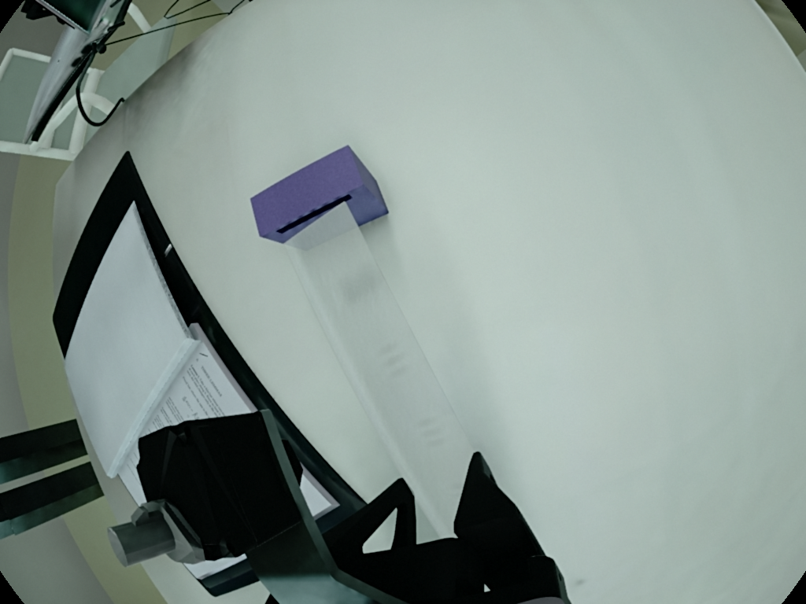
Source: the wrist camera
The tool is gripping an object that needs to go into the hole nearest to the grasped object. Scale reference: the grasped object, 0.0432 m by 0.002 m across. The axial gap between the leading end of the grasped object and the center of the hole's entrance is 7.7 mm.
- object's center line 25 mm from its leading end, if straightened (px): (326, 265)
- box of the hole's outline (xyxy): [275, 194, 353, 233]
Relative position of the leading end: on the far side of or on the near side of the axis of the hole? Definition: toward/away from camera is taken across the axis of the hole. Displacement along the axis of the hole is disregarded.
near side
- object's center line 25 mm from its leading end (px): (331, 263)
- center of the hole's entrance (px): (313, 214)
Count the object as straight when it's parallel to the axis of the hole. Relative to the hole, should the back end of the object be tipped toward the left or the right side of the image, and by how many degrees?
Toward the left side, 7 degrees
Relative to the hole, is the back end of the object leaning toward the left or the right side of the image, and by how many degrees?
Toward the right side, 7 degrees
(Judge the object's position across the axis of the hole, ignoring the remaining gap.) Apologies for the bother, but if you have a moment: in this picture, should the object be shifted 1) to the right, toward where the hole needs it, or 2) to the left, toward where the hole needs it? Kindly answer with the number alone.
1
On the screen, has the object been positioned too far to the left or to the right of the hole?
It has been positioned too far to the left.
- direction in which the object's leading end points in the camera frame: [-0.46, -0.89, 0.07]
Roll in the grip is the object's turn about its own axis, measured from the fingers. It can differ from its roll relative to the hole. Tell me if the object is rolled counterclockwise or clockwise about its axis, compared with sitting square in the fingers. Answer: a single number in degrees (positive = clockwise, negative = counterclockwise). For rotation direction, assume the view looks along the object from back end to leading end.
0
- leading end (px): (312, 223)
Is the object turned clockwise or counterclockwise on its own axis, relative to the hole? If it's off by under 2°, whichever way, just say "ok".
counterclockwise
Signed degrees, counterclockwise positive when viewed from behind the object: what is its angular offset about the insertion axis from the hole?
+4
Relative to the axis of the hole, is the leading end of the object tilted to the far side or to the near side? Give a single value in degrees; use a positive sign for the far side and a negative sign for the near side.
1
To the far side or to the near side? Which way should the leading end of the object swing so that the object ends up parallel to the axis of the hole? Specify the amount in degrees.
1° to the near side
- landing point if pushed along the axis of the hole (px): (309, 211)
